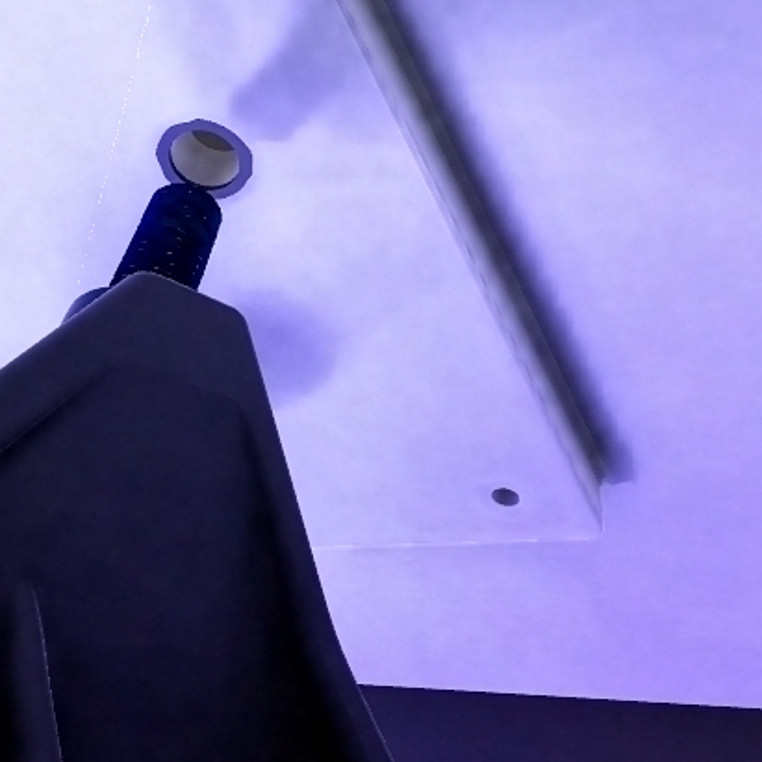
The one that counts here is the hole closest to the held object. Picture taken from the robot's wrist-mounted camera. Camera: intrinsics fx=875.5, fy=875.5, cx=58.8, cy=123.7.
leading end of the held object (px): (186, 210)
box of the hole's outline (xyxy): [169, 130, 239, 190]
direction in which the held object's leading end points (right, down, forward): [0.37, -0.52, 0.77]
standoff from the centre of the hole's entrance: 12.3 mm
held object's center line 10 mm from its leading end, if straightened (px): (161, 267)
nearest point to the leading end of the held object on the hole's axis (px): (177, 219)
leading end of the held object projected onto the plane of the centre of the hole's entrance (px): (211, 152)

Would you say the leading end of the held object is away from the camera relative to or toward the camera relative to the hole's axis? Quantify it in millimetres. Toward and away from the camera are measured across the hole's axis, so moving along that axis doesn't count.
toward, 1.7 mm
